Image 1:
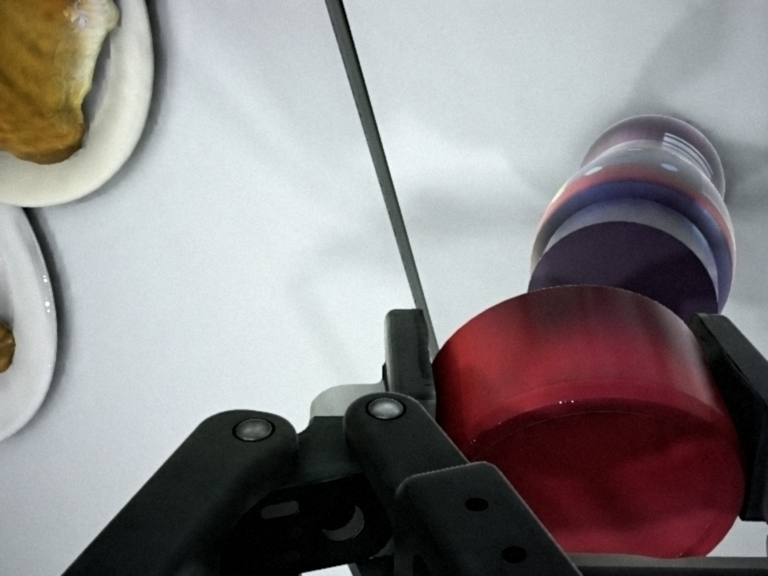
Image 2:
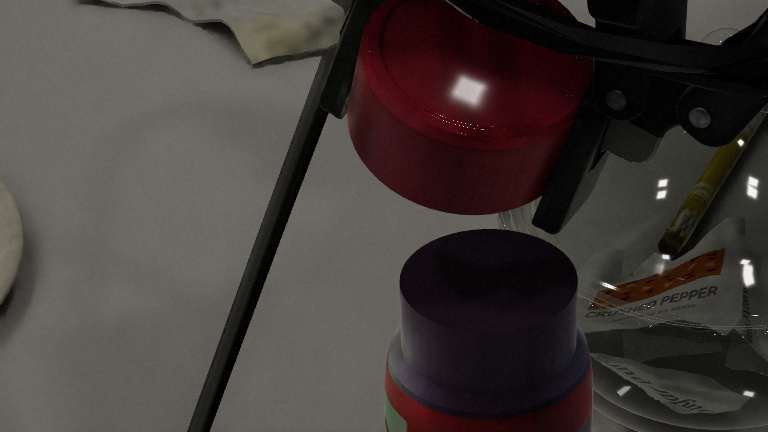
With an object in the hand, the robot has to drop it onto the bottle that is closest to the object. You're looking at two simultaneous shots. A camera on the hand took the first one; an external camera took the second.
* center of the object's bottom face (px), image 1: (561, 395)
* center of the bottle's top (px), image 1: (618, 309)
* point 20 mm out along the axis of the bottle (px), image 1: (609, 347)
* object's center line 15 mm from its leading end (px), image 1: (572, 455)
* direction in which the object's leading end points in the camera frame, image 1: [0.03, -0.58, 0.82]
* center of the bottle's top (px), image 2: (488, 279)
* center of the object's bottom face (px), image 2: (460, 126)
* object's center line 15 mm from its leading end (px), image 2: (471, 85)
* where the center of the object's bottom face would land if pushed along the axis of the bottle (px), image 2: (462, 274)
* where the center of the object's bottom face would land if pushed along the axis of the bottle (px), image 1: (589, 309)

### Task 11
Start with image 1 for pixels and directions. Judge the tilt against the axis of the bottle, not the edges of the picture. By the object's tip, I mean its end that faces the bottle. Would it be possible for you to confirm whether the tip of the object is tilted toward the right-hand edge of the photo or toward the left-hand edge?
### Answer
It is tilted toward the left-hand edge.

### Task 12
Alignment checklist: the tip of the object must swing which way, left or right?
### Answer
right

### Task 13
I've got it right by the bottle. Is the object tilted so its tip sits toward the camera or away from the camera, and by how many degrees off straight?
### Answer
Tip toward the camera, 10°

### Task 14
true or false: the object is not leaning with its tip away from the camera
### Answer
true

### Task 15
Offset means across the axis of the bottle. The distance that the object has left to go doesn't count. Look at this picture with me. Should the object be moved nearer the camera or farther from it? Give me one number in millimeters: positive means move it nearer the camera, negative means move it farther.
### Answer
+2 mm

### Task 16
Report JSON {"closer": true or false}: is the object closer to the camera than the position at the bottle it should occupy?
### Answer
{"closer": false}

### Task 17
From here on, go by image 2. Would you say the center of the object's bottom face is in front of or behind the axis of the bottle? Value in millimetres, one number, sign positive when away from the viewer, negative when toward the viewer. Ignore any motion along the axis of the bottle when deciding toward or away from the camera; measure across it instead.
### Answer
+2

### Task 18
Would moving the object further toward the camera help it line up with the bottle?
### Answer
Yes

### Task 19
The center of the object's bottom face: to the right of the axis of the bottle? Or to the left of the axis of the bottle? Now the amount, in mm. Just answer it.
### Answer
6 mm left

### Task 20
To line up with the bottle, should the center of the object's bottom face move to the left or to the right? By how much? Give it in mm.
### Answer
6 mm right
